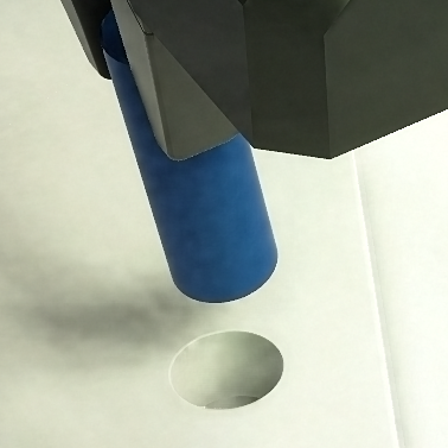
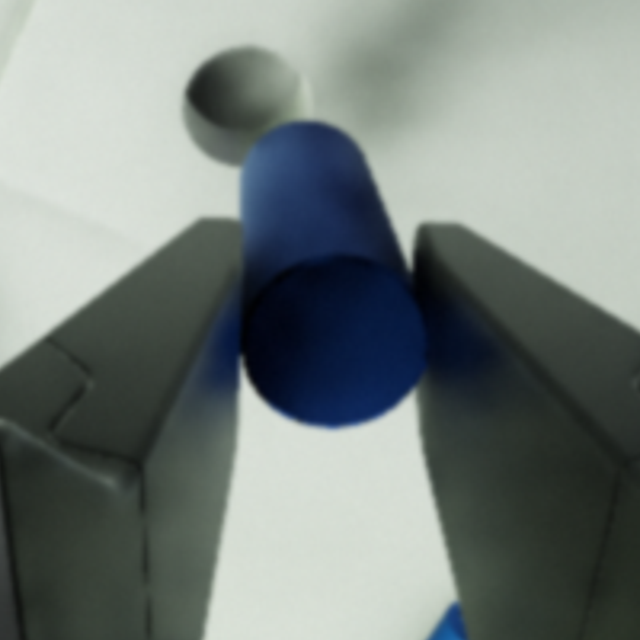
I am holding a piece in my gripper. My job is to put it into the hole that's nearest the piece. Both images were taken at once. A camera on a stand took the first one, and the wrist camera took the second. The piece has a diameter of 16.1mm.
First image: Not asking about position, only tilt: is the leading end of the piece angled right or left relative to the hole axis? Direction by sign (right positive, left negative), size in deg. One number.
5.4

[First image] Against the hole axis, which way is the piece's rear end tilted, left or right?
Left

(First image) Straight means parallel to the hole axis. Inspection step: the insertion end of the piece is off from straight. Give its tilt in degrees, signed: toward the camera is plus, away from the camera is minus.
-5.8°

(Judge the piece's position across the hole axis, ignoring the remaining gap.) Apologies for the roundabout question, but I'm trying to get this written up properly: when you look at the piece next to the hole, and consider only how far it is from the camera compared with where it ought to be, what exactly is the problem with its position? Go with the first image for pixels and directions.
It's too far from the camera
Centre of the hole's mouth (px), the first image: [226, 368]
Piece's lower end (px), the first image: [224, 264]
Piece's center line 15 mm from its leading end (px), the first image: [205, 194]
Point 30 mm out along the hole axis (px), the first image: [204, 214]
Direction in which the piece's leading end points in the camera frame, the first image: [0.14, 0.68, 0.72]
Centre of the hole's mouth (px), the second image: [247, 108]
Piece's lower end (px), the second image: [304, 183]
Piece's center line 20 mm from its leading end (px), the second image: [315, 235]
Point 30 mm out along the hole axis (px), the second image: [264, 202]
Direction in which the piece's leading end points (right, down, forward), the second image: [-0.05, -0.27, 0.96]
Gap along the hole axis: 13.7 mm
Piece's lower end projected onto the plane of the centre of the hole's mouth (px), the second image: [294, 142]
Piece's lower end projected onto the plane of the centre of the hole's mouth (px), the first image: [234, 332]

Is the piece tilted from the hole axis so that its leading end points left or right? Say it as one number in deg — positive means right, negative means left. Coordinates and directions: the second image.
1.4

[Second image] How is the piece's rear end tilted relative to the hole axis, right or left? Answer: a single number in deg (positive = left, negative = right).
1.4
